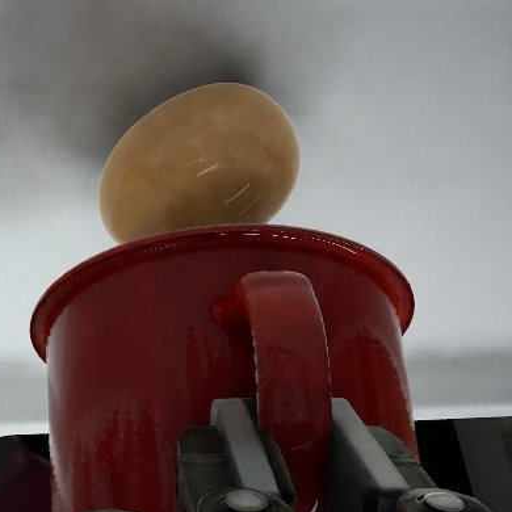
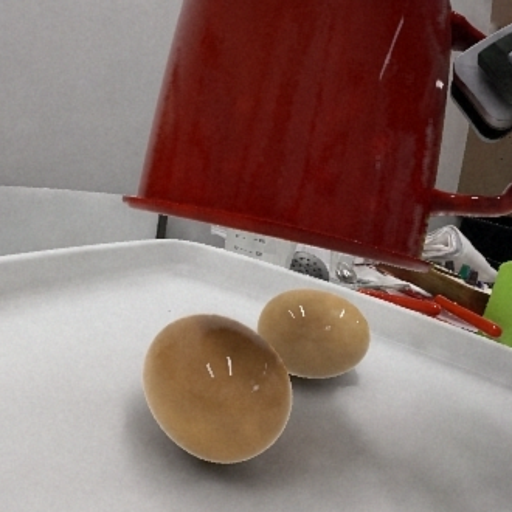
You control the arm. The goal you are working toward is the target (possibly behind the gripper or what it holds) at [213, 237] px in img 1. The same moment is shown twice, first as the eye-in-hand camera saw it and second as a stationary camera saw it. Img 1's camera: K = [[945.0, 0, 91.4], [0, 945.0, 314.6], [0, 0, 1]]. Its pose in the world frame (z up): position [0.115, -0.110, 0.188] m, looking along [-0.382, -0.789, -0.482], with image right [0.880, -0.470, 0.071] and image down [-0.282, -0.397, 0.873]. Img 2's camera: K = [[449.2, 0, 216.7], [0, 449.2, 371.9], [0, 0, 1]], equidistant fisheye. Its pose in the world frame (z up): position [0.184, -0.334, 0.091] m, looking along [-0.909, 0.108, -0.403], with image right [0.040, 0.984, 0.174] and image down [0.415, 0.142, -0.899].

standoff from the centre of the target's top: 29.9 mm
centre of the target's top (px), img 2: (227, 323)
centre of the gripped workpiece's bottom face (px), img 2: (279, 235)
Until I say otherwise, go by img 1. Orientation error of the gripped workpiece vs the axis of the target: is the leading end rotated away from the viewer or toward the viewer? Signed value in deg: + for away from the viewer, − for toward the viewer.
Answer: -1
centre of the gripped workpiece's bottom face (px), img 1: (216, 319)
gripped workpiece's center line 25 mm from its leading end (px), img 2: (295, 153)
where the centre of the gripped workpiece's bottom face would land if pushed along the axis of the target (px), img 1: (200, 219)
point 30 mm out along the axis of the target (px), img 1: (229, 335)
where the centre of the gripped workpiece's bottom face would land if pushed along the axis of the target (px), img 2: (259, 329)
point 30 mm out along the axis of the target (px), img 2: (246, 228)
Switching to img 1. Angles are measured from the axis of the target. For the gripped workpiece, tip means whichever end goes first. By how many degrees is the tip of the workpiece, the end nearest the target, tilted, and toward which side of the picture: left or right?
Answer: 3° to the right
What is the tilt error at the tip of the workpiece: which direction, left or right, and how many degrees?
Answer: Right, 3°
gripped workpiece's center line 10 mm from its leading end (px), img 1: (219, 356)
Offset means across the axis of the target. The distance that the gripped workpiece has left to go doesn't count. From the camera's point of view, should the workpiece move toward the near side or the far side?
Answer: Toward the far side.
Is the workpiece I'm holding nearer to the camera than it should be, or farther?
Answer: It's nearer than it should be.
